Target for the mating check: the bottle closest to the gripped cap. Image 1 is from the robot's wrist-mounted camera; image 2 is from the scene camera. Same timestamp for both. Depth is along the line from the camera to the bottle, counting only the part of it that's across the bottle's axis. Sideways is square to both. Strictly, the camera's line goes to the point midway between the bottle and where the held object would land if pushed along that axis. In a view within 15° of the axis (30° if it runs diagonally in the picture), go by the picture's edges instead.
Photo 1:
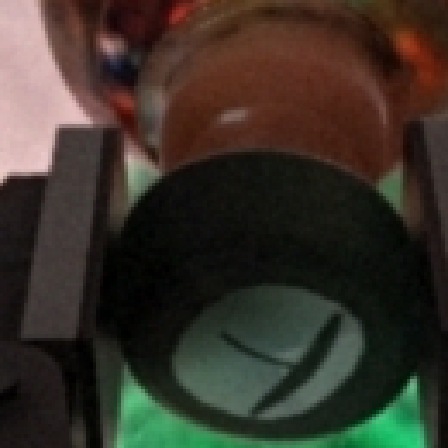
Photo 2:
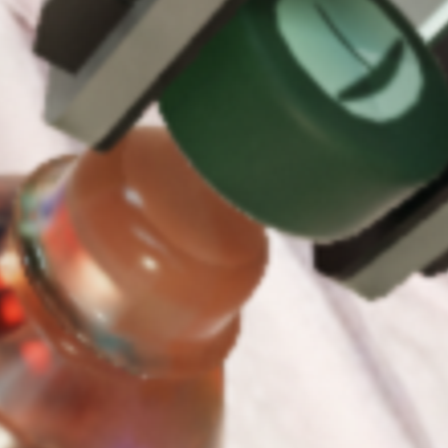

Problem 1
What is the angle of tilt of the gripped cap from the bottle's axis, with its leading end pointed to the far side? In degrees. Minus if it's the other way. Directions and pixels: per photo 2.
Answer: 5
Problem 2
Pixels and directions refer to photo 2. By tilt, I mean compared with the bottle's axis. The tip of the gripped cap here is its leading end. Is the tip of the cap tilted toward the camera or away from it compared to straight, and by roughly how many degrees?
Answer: Away from the camera, 5°
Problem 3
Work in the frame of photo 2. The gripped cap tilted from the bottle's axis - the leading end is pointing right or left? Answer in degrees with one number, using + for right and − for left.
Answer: -4
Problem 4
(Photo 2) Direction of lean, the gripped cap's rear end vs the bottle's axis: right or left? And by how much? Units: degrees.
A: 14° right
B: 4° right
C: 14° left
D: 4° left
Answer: B
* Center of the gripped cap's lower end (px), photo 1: (265, 244)
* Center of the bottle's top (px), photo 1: (271, 182)
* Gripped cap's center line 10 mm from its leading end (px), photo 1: (266, 313)
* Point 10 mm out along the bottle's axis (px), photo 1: (270, 236)
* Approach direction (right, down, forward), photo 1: [0.00, -0.54, 0.84]
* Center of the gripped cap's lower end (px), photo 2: (256, 125)
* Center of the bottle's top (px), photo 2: (200, 190)
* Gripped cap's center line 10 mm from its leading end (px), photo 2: (315, 74)
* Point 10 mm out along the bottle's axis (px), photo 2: (252, 136)
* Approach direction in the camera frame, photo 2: [-0.56, 0.61, 0.56]
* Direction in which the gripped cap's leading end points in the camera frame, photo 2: [-0.57, 0.52, 0.64]
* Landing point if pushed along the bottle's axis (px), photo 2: (196, 188)
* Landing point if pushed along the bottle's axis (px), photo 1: (267, 181)
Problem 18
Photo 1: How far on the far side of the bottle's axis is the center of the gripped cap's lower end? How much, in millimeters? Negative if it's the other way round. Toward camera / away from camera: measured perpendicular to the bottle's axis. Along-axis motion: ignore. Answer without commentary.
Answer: 0
